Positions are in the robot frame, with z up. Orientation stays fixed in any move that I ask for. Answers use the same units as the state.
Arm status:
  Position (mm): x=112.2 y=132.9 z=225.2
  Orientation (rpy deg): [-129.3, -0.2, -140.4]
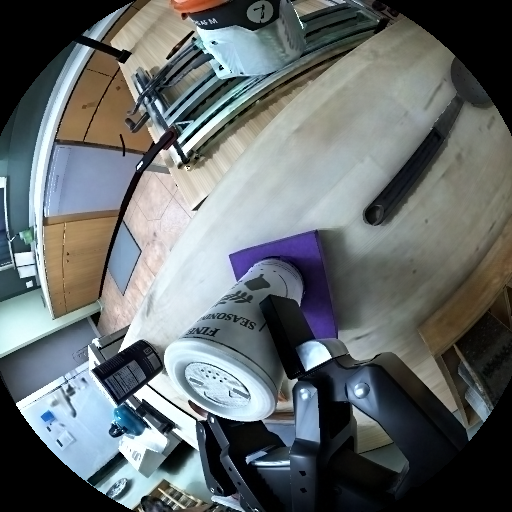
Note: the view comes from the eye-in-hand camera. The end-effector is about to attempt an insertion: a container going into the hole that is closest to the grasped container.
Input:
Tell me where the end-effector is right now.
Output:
x=112.2 y=132.9 z=225.2

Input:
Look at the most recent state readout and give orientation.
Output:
[-129.3, -0.2, -140.4]

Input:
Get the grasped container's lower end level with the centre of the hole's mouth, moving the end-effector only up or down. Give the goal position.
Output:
x=112.2 y=132.9 z=218.7

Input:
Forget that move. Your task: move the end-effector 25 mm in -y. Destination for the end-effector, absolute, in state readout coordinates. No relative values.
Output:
x=112.2 y=107.9 z=225.2
